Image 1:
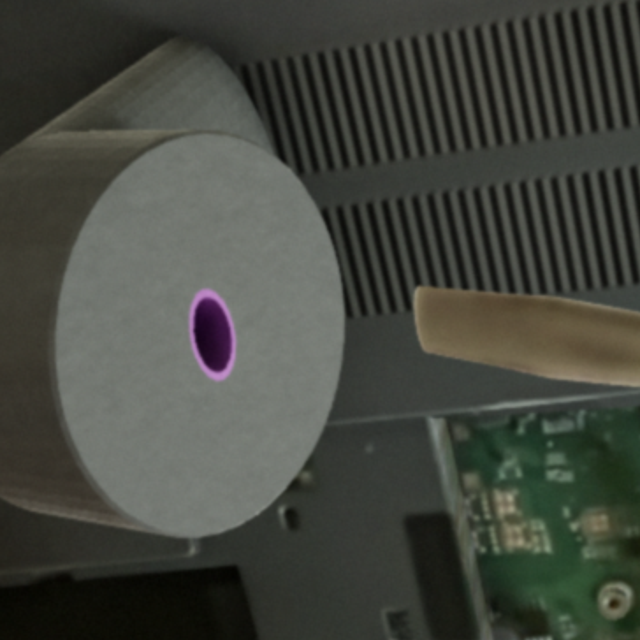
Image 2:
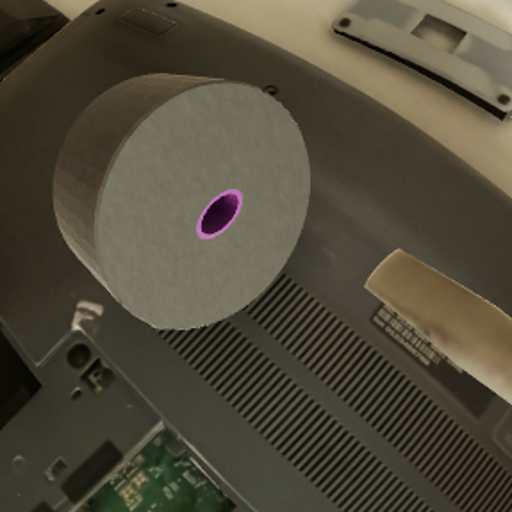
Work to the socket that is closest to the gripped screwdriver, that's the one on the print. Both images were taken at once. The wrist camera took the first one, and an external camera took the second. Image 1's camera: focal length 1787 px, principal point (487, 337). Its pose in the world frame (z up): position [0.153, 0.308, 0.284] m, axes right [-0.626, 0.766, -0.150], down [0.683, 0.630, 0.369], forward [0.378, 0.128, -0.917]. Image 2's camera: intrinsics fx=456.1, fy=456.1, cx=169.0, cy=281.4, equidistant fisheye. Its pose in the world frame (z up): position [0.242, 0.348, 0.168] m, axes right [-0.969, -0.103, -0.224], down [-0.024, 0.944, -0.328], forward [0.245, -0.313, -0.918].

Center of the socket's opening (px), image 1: (212, 335)
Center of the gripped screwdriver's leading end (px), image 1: (420, 319)
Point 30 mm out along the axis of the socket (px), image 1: (409, 351)
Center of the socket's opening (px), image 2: (220, 214)
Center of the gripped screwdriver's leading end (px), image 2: (381, 267)
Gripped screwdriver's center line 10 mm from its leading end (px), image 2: (438, 305)
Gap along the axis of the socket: 33.1 mm
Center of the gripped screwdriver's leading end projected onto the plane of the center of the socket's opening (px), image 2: (234, 196)
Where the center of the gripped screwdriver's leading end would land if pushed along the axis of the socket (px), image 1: (200, 304)

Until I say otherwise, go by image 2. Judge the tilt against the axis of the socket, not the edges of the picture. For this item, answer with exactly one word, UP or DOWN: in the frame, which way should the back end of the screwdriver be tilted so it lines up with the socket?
UP

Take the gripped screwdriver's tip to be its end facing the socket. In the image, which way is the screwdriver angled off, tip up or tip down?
Tip up

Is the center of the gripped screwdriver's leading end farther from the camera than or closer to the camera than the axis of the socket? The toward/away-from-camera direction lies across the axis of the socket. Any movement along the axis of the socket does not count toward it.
Farther

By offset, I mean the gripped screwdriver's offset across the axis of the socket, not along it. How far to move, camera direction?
1.2 mm toward the camera.

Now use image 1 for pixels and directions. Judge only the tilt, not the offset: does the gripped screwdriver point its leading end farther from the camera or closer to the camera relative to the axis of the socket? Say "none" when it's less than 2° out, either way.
Closer

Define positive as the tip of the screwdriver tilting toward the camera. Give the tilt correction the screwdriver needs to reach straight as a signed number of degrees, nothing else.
-4

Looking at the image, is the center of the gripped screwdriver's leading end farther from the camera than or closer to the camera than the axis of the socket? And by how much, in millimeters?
2.4 mm closer

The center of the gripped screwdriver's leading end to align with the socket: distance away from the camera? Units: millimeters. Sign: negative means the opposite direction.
2.4
